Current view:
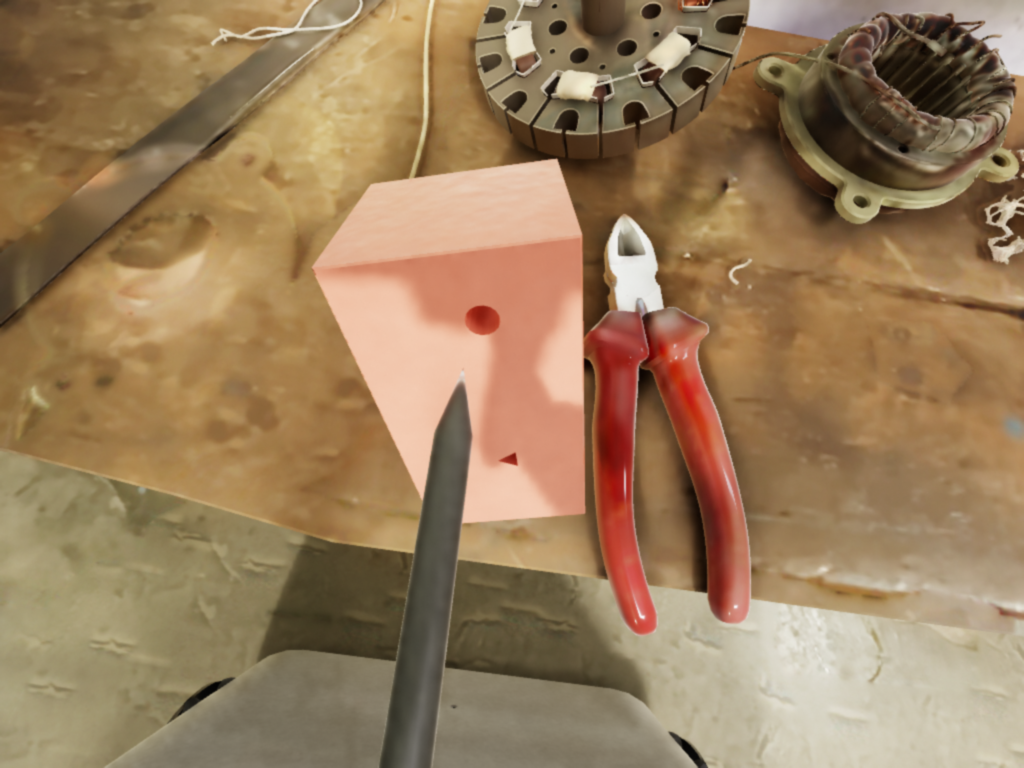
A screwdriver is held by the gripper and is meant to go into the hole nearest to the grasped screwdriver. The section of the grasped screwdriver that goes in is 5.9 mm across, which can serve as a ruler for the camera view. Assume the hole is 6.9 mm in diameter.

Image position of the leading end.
(463,367)
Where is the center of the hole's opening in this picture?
(482,320)
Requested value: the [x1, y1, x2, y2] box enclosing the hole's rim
[465, 305, 500, 334]
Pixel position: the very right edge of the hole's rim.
(500,322)
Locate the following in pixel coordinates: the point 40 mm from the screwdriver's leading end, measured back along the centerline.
(423,648)
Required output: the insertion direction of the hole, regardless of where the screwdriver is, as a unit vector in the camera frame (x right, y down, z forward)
[-0.01, -0.67, 0.74]
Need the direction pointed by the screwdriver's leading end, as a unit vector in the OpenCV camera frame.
[0.07, -0.89, 0.45]
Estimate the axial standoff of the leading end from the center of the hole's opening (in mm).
15.5 mm
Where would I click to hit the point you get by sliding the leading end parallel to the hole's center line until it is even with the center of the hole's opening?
(468,315)
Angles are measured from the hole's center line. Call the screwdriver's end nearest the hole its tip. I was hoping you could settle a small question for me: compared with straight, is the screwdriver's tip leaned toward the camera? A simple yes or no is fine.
Yes
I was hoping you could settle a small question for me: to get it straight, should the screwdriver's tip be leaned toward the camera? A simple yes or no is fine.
No
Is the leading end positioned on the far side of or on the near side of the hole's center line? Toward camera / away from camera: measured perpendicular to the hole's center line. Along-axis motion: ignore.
Near side
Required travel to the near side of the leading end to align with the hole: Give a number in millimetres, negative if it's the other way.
-0.8
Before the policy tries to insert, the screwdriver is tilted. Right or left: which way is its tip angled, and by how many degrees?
Right, 2.2 degrees
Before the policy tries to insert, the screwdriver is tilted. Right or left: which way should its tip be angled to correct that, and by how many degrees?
Left, 2.2 degrees
